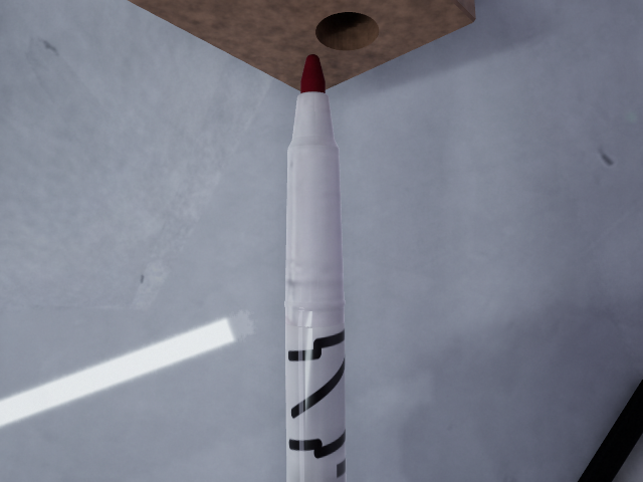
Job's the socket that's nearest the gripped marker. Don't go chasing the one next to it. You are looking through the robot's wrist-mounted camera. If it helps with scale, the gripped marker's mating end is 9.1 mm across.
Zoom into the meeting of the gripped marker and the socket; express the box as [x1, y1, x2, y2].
[140, 0, 460, 320]
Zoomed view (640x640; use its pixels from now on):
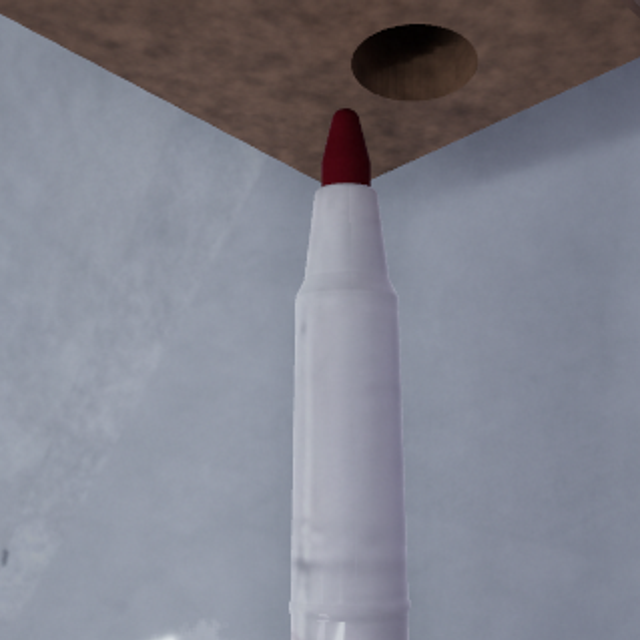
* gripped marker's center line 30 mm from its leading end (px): (349, 496)
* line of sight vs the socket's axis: 56°
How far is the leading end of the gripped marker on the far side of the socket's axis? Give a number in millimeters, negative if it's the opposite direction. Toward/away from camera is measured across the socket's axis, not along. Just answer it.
1.6
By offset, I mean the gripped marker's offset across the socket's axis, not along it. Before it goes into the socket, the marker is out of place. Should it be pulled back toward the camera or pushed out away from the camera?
Pulled back
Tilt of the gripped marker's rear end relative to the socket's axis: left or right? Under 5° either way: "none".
none
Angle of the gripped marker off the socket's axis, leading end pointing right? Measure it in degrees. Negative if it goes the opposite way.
0
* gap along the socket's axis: 2.8 mm
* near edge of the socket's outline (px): (416, 23)
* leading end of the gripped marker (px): (345, 110)
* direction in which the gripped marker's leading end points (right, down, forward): [-0.01, -1.00, -0.01]
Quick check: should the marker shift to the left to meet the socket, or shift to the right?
It should shift to the right.
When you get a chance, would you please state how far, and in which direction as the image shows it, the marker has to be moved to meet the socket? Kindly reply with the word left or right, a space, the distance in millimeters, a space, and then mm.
right 5.3 mm
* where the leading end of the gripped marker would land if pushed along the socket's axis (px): (345, 78)
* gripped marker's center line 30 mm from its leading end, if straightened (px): (342, 486)
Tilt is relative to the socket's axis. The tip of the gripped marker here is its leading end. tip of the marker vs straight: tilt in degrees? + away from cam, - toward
-14°
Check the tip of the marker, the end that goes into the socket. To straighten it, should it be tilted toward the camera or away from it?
Away from it
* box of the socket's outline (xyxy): [351, 24, 478, 101]
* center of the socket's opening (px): (414, 64)
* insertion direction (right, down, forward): [0.00, -0.97, 0.23]
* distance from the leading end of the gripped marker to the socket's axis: 5.6 mm
